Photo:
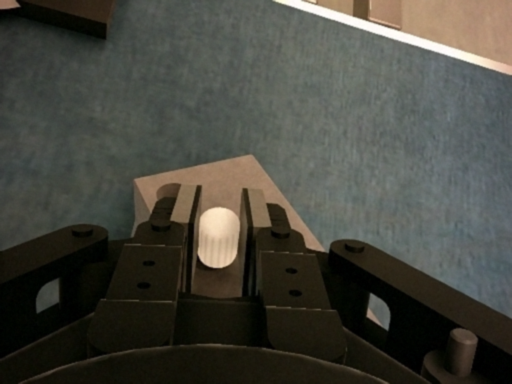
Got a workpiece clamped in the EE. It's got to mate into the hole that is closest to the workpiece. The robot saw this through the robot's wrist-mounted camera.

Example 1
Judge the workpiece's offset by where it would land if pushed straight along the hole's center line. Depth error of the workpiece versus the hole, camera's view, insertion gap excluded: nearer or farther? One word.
nearer
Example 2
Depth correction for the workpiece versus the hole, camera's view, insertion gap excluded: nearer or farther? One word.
farther
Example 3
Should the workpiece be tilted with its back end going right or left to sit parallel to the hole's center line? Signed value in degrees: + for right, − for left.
0
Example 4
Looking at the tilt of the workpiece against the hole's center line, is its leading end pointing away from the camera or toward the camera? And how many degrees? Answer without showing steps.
Away, 7 deg
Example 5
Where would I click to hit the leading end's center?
(216, 253)
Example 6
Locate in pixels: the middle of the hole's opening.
(207, 255)
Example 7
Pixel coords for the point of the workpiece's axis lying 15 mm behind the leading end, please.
(219, 227)
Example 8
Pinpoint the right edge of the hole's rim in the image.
(227, 256)
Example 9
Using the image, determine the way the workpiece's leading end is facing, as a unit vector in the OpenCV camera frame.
[-0.10, 0.67, 0.73]
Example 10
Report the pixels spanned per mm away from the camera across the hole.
2.0
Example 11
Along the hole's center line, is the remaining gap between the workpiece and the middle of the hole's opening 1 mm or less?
No
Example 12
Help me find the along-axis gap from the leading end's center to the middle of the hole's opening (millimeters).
5.8 mm
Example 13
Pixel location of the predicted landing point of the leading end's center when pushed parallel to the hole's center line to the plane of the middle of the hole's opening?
(215, 264)
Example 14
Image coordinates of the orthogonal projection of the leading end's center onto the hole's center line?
(208, 244)
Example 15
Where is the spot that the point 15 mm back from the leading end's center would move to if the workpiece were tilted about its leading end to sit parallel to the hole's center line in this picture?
(219, 223)
